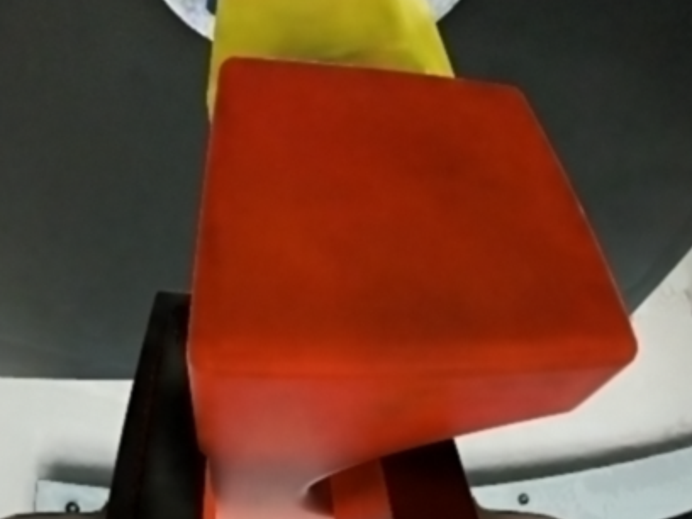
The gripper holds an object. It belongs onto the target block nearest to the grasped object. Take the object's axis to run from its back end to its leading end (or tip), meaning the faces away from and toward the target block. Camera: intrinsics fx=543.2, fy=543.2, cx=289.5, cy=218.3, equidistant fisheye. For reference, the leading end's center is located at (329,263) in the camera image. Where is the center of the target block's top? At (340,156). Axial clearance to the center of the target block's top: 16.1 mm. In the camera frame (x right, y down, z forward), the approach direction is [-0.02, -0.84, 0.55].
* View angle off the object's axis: 54°
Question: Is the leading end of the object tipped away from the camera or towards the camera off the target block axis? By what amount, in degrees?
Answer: Away, 8°
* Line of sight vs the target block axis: 50°
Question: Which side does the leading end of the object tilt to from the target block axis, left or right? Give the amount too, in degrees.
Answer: Left, 1°
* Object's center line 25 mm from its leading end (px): (344,451)
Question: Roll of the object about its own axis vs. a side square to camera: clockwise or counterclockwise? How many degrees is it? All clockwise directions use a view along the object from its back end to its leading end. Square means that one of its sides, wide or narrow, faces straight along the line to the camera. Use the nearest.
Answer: Clockwise, 13°
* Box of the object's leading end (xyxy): [216, 49, 523, 366]
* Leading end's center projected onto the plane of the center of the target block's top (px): (322,166)
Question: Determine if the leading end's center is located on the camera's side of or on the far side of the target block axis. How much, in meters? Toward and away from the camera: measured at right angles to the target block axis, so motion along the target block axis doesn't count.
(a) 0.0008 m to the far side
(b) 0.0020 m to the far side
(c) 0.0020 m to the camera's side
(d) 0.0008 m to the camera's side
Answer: b
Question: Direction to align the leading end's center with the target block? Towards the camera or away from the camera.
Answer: Towards
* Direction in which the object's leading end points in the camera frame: [-0.02, -0.75, 0.66]
